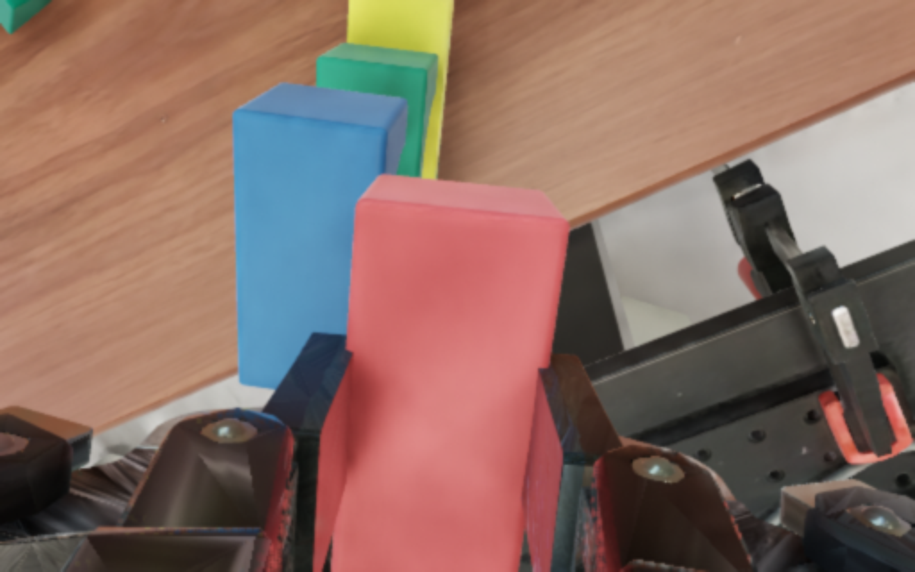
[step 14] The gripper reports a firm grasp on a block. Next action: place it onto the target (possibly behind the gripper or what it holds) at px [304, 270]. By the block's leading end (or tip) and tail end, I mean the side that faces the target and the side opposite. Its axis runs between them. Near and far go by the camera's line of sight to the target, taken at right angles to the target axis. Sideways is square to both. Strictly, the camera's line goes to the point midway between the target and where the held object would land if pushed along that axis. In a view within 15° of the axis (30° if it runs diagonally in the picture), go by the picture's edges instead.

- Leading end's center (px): (444, 343)
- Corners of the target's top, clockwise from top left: (229, 107), (388, 128), (368, 406), (235, 387)
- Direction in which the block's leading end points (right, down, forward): [-0.01, -0.27, 0.96]
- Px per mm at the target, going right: 5.1
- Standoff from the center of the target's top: 12.3 mm
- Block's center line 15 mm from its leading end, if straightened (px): (436, 388)
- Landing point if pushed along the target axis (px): (450, 312)

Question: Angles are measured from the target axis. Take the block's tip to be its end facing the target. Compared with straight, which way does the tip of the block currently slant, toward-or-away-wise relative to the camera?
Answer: Away from the camera

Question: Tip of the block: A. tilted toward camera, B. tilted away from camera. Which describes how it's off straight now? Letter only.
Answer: B
